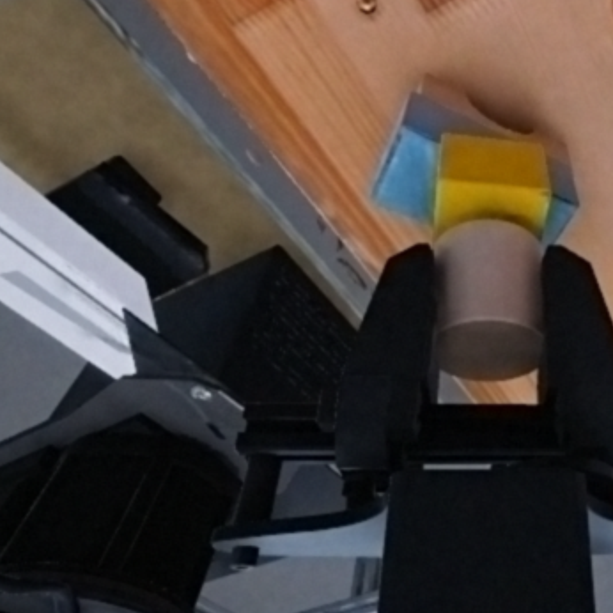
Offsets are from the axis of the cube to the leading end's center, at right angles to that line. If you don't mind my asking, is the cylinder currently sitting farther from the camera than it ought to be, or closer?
farther

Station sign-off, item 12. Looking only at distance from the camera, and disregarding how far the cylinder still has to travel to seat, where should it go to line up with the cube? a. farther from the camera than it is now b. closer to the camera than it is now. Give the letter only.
b

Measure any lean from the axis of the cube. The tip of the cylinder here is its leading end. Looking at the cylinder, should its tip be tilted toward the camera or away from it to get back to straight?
away

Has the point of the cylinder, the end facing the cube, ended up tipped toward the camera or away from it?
Toward the camera

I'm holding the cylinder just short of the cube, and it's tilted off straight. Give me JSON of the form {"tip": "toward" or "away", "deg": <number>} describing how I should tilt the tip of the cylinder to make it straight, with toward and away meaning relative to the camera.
{"tip": "away", "deg": 14}
